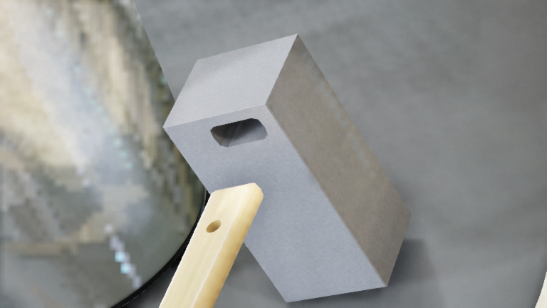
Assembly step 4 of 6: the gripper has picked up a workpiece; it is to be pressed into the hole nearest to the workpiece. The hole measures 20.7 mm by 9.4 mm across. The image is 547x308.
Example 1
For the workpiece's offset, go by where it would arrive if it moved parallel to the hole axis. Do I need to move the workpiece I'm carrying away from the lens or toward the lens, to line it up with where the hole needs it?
I need to move it toward the lens.

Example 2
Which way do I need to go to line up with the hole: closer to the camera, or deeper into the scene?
Closer to the camera.

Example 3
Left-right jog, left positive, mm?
8 mm

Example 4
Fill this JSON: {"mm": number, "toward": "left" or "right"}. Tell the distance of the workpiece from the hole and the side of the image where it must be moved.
{"mm": 8, "toward": "left"}

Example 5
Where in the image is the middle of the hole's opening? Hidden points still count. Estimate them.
(239,132)

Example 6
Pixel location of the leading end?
(239,191)

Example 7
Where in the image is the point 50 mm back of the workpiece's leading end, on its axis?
(187,301)

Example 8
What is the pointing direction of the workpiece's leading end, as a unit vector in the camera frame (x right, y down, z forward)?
[0.31, -0.67, 0.68]

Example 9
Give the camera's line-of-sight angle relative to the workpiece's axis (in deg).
48.7°

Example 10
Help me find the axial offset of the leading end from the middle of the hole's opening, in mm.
14 mm

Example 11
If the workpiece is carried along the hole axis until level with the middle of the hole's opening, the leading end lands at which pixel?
(252,162)
